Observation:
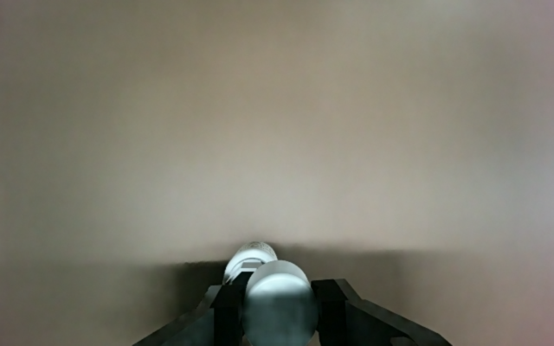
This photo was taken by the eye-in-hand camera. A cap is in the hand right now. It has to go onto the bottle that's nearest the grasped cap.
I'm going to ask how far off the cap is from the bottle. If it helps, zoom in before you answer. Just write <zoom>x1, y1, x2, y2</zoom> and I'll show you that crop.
<zoom>180, 186, 340, 346</zoom>
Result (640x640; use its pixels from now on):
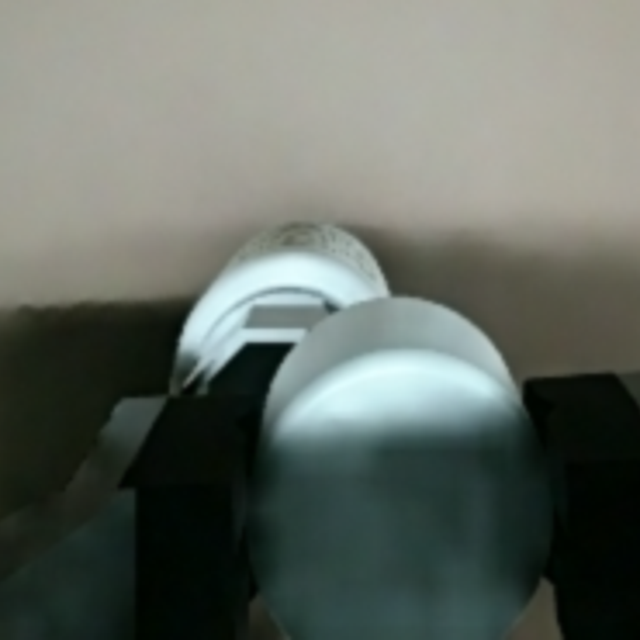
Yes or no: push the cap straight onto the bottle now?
No. Tilt the cap's rear end 9° to the near side, pivoting on its leading end. Shift the cap 13 mm left and 2 mm to the far side. Then push it straight on.
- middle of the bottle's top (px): [275, 435]
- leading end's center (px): [392, 429]
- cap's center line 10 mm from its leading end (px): [399, 490]
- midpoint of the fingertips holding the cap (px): [395, 444]
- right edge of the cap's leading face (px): [519, 429]
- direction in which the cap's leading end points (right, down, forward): [-0.06, 0.09, 0.99]
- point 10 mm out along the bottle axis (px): [266, 478]
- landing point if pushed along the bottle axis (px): [390, 419]
